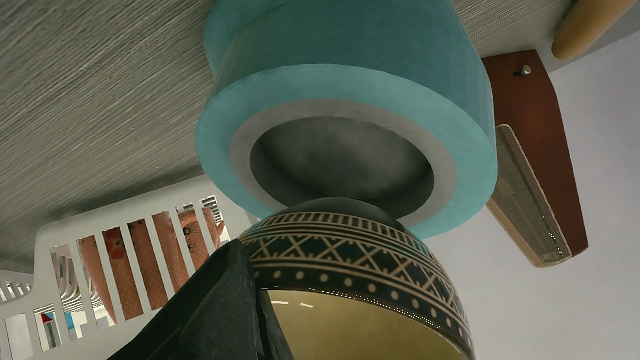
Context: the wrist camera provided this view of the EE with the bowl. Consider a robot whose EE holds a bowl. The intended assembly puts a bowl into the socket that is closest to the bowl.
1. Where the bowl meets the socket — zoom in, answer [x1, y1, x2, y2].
[170, 20, 510, 360]
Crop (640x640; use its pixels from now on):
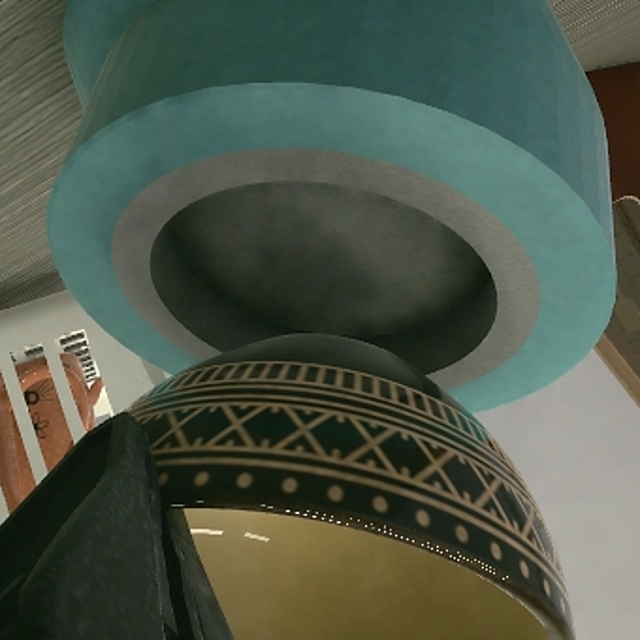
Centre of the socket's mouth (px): (319, 299)
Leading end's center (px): (329, 400)
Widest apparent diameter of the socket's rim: 350 px
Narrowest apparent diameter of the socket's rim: 197 px
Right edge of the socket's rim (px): (492, 326)
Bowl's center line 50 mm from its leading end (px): (296, 590)
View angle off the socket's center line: 56.2°
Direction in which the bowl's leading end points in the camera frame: [0.17, -0.74, 0.65]
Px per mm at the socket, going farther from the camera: 2.3
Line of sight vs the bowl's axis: 55.1°
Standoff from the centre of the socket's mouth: 14.7 mm
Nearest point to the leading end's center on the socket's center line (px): (310, 351)
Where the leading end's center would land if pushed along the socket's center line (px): (336, 350)

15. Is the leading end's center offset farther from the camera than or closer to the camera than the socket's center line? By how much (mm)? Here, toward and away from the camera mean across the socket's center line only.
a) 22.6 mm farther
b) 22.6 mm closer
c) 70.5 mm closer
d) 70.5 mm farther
a

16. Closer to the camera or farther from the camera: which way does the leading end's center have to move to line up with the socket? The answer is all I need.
Closer

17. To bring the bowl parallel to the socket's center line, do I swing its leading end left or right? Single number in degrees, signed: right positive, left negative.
-1.2

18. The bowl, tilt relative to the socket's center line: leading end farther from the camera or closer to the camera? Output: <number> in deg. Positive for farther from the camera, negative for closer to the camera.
7.7

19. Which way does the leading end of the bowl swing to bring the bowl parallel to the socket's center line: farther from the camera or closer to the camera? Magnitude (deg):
Closer, 7.7°

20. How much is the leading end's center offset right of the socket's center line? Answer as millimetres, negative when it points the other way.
6.2

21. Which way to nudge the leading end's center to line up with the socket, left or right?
Left
